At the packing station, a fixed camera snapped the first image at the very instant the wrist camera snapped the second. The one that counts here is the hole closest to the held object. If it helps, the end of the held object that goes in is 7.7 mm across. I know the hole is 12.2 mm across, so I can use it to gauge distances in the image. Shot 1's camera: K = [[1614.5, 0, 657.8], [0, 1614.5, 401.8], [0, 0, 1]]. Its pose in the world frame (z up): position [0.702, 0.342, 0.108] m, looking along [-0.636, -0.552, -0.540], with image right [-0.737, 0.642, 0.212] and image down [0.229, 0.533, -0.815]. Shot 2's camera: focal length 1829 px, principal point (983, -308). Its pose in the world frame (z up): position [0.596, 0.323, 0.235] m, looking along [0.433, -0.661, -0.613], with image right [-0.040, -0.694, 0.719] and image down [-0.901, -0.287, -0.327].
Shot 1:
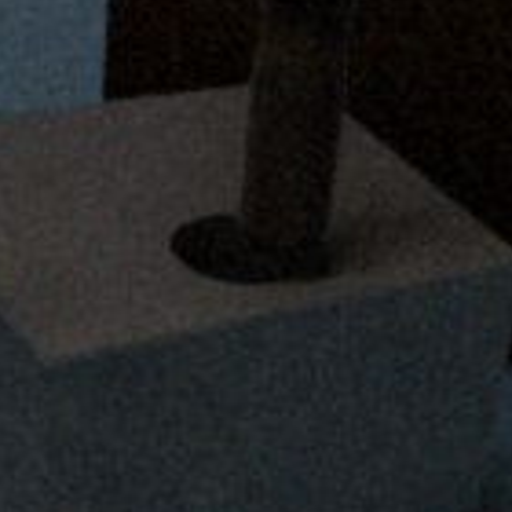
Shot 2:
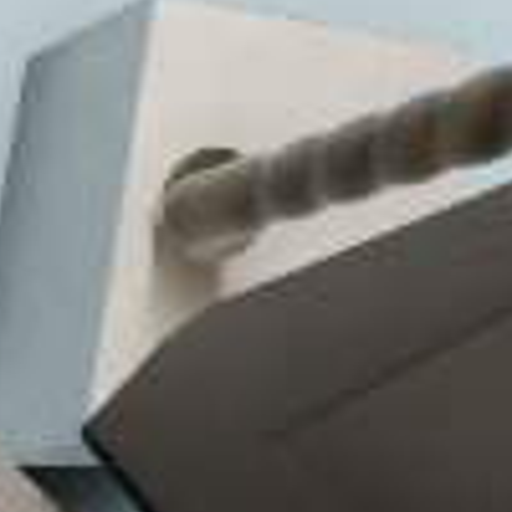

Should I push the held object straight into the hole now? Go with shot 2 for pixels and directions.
Not yet. Shift the held object 3.6 mm further from the camera. Then guide it straight in.
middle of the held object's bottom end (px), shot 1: (281, 238)
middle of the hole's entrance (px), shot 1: (243, 248)
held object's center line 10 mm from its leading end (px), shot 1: (293, 134)
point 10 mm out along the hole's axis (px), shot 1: (252, 145)
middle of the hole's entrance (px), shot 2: (215, 204)
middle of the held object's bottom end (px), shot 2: (194, 214)
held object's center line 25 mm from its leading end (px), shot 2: (308, 176)
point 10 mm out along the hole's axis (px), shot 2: (259, 189)
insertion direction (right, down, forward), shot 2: [-0.72, 0.33, 0.61]
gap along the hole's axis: 2.4 mm
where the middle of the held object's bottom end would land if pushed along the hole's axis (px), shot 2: (184, 217)
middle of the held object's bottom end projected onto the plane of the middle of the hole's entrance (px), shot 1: (279, 262)
